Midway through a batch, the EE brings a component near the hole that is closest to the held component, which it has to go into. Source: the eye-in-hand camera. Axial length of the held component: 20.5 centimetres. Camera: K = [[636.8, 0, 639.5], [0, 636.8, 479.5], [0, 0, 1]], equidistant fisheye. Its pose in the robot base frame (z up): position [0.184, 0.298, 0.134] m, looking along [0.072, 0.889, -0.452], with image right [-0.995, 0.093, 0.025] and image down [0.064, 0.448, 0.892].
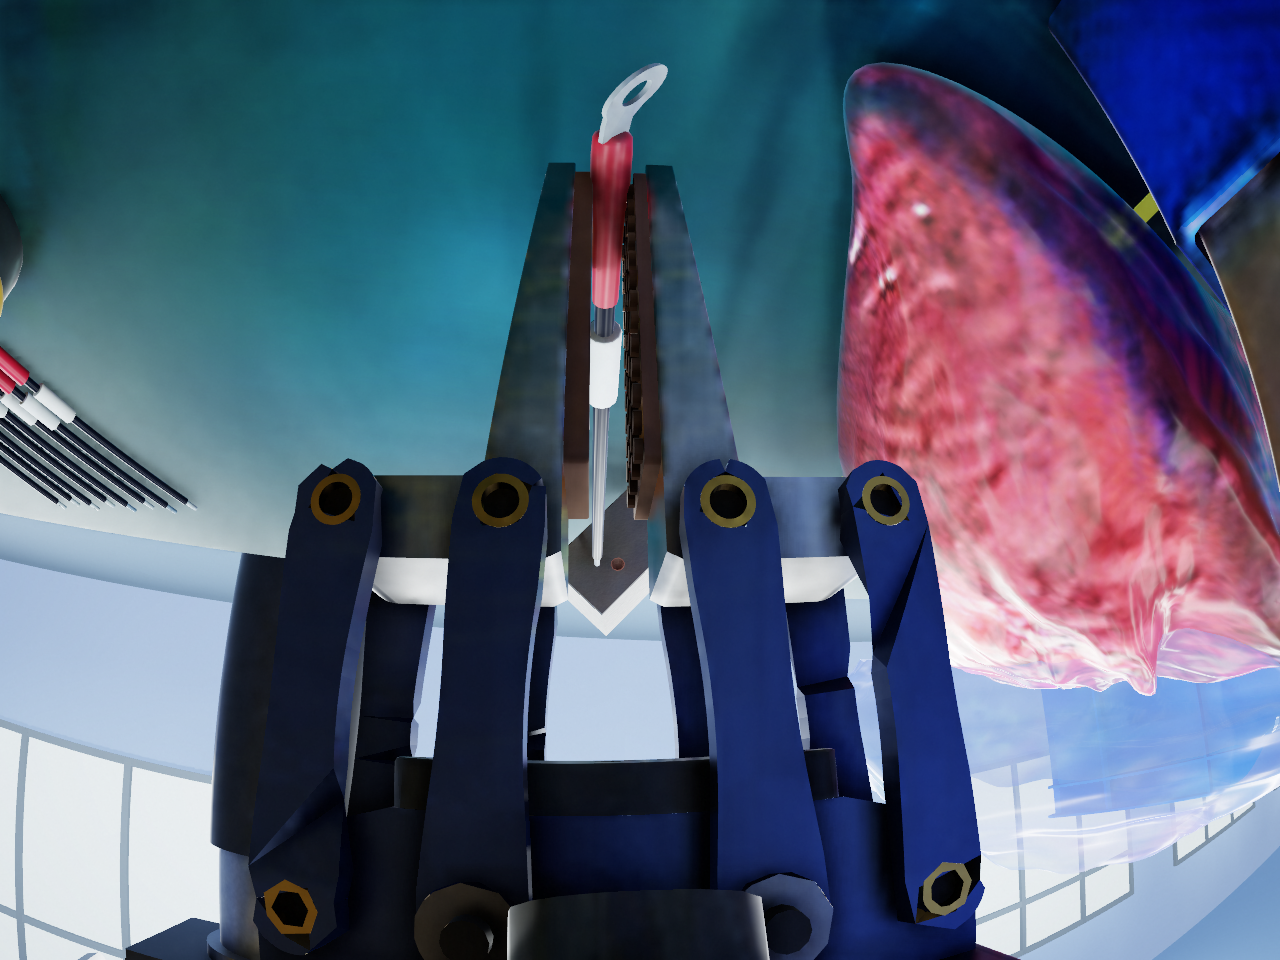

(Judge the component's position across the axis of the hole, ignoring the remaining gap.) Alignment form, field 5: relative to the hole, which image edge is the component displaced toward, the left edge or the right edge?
Left edge
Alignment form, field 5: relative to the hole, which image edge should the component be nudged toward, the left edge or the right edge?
Right edge
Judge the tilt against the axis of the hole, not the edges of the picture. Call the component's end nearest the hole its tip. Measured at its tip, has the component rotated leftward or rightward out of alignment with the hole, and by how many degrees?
Leftward, 4°
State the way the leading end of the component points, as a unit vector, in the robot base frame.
[0.16, 0.99, 0.00]
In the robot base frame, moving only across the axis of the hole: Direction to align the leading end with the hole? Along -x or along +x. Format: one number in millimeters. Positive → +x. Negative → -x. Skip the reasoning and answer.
-8
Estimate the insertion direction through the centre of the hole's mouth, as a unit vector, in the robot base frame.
[0.10, 1.00, 0.00]
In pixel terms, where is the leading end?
[597, 563]
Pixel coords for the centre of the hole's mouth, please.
[617, 564]
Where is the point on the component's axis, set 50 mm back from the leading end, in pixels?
[598, 513]
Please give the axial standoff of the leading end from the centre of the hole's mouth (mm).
2 mm
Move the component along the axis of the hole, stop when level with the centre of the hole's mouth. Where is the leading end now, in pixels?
[597, 565]
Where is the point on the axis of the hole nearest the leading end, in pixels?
[617, 562]
